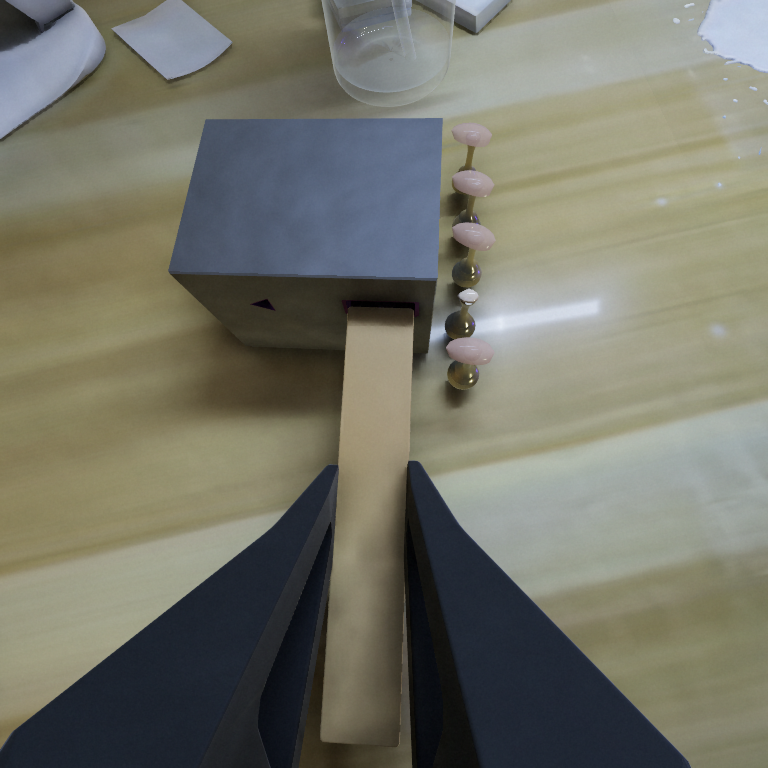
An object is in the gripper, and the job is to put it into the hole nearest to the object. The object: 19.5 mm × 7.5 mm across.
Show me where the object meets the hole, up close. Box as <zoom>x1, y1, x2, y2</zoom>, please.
<zoom>210, 250, 500, 540</zoom>
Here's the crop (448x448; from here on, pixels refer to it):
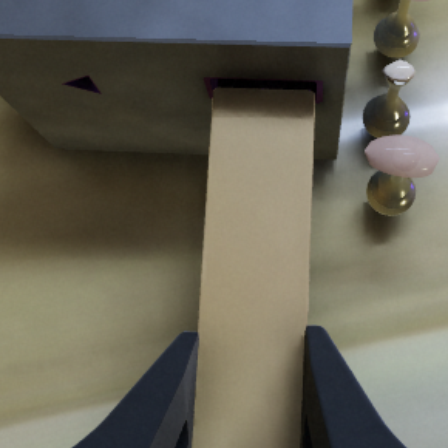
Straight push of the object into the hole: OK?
Not yet. Swing the object's back end 5.3 degrees toward the camera, pivoting on its leading end. Twist it 2.2 degrees counterclockwise, as seen from its back end. Then guide it straight in.
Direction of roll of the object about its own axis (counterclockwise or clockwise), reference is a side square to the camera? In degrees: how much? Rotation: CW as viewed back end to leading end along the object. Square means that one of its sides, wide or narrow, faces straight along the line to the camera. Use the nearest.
3.1 degrees counterclockwise
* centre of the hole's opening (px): (264, 90)
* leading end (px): (264, 94)
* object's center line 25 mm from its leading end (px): (258, 220)
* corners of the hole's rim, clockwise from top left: (208, 78), (316, 81), (316, 101), (215, 98)
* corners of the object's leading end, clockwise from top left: (212, 86), (315, 89), (313, 103), (217, 100)
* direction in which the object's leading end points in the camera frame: [0.05, -0.98, 0.19]
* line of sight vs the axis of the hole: 63.2 degrees
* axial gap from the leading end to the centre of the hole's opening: 1.1 mm
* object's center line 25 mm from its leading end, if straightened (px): (255, 218)
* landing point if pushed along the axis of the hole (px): (265, 89)
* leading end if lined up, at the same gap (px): (263, 95)
